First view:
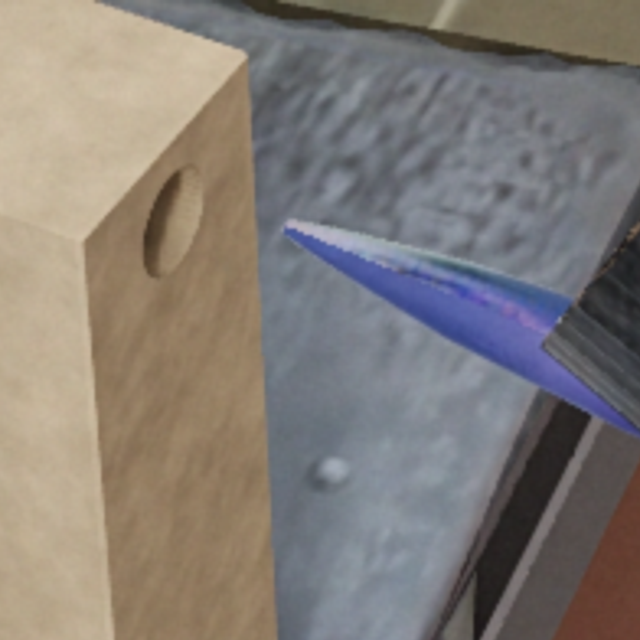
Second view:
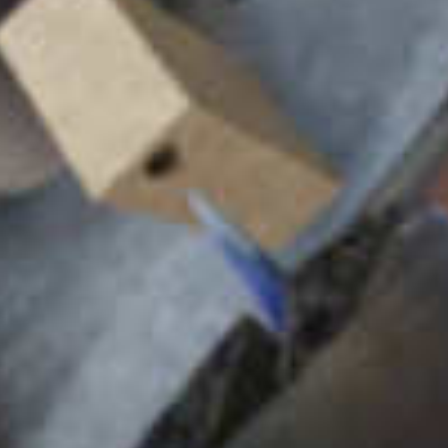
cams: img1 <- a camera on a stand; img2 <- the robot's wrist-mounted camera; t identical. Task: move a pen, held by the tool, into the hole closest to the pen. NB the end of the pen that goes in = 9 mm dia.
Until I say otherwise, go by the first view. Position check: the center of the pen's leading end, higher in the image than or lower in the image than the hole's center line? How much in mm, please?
2.8 mm higher
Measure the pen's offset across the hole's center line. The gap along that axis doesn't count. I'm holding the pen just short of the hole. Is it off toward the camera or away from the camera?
It's off toward the camera.
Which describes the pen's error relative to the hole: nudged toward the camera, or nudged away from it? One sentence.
It's nudged toward the camera.
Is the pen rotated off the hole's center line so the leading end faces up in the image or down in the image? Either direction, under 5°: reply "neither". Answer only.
neither
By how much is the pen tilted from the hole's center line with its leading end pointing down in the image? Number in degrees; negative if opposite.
-3.8
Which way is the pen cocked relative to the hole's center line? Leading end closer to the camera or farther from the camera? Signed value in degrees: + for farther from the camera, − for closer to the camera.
-6.5
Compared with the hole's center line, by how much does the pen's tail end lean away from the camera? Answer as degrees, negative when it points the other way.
+6.5
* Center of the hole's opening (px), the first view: [173, 221]
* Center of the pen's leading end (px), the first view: [285, 226]
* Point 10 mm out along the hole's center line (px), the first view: [273, 257]
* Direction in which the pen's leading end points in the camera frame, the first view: [-0.88, -0.40, 0.27]
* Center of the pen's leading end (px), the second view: [189, 189]
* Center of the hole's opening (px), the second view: [166, 160]
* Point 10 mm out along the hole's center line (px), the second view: [190, 194]
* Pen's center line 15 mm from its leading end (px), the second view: [235, 245]
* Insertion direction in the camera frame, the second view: [-0.57, -0.63, 0.53]
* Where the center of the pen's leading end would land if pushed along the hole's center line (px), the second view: [163, 152]
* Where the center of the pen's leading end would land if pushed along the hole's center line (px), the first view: [179, 189]
